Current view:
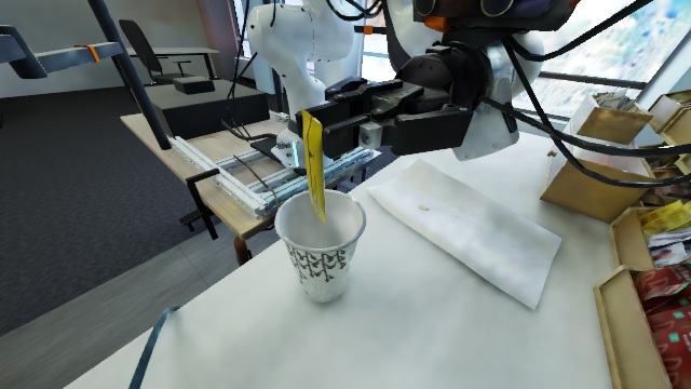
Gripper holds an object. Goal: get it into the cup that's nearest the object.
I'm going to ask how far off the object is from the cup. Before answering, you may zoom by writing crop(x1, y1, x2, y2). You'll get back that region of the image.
crop(190, 140, 390, 340)
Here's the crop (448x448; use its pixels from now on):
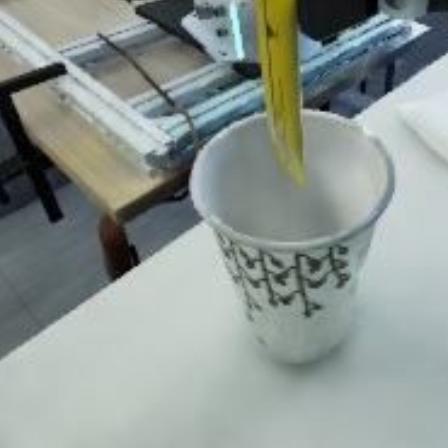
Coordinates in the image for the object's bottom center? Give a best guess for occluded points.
[287, 171]
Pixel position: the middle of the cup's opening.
[295, 168]
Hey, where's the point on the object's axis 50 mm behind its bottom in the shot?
[280, 76]
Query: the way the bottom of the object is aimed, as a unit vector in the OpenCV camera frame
[-0.02, 0.77, 0.64]
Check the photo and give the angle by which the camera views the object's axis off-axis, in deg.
44°
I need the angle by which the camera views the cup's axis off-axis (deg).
48°
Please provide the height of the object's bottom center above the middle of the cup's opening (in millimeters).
1 mm
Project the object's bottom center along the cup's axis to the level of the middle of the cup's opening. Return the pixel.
[287, 172]
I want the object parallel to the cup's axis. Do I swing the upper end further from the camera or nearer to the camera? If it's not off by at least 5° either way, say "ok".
ok
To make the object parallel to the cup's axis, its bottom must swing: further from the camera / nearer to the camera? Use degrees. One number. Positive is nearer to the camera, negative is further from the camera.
+3
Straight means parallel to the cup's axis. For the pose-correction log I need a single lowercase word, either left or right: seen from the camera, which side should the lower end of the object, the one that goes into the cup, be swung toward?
left
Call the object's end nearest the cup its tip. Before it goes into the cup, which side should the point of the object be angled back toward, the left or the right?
It should be angled back toward the left.
